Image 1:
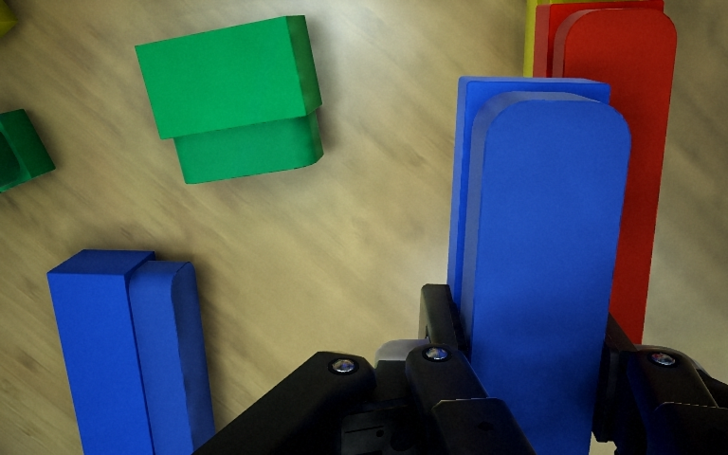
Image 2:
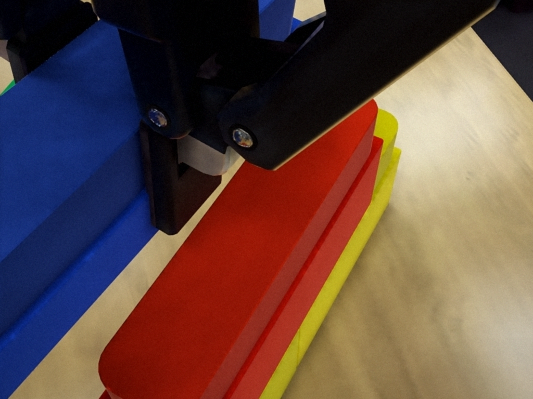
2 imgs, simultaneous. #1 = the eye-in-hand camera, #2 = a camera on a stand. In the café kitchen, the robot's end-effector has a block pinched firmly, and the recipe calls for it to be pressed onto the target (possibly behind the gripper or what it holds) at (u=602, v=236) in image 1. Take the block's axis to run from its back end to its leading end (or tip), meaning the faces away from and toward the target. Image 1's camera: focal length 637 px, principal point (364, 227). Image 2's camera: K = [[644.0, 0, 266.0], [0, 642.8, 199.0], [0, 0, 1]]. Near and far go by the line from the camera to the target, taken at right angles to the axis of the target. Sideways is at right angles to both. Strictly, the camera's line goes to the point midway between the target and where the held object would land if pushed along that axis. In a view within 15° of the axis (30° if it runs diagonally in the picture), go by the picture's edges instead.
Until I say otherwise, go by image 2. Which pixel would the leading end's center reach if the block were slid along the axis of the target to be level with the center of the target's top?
(141, 219)
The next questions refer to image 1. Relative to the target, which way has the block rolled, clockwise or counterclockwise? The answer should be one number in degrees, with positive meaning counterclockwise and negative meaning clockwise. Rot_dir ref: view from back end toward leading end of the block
-3
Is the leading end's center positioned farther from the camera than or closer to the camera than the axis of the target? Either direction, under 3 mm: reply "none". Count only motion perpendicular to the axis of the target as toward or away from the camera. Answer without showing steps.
Farther
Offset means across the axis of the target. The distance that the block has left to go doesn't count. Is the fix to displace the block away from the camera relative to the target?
No
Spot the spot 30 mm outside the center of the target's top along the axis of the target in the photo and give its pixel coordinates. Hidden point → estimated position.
(628, 277)
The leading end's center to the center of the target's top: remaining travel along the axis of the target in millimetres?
18 mm
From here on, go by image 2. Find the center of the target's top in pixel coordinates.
(257, 216)
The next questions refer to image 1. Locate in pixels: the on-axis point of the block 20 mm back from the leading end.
(515, 348)
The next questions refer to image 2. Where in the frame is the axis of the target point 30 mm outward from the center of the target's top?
(255, 148)
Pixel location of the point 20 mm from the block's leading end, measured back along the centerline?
(124, 130)
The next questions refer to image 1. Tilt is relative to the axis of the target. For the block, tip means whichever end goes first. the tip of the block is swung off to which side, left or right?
left
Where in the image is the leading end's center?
(502, 314)
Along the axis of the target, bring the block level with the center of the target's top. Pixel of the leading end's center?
(498, 287)
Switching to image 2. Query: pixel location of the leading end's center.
(130, 180)
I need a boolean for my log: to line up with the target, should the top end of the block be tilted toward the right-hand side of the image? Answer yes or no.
no
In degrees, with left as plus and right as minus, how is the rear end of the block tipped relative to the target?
-6°
